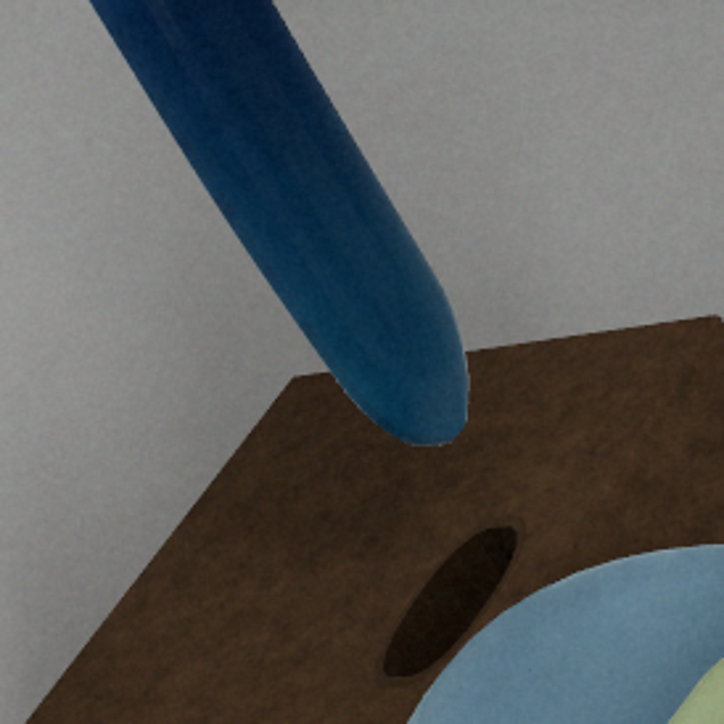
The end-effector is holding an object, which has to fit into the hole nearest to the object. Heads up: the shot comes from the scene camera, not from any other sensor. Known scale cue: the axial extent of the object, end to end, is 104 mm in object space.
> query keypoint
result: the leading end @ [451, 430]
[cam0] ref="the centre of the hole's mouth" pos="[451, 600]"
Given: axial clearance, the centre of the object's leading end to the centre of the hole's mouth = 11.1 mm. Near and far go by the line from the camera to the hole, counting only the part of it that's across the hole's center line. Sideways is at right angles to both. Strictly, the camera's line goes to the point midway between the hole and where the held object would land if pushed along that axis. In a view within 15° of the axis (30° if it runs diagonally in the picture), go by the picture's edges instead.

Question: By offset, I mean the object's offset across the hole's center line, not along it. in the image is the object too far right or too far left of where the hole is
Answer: too far right

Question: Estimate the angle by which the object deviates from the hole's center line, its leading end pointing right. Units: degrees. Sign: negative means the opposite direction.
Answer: 0

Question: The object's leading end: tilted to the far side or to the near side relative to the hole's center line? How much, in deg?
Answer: 0 degrees

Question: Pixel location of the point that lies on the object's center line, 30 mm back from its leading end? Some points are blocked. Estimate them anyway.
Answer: [205, 31]

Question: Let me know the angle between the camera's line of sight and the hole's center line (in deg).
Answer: 61 degrees

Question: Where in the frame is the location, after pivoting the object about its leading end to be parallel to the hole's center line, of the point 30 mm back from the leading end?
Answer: [208, 29]

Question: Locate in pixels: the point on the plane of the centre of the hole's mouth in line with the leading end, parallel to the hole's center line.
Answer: [525, 552]
